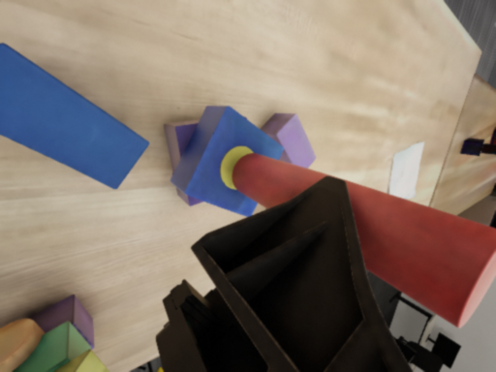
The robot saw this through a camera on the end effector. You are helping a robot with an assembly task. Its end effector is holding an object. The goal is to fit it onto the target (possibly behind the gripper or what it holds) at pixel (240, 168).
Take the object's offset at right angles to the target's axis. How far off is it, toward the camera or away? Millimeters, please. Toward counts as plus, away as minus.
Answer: -10.7 mm
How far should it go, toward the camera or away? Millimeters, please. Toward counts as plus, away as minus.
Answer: +10.7 mm
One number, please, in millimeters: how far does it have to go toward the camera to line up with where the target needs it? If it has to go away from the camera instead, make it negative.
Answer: +10.7 mm
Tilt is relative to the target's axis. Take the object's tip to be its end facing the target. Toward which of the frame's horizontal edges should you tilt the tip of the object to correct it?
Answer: Toward the bottom edge
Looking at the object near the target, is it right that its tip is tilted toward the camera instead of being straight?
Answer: No
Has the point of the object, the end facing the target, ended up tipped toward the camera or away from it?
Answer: Away from it
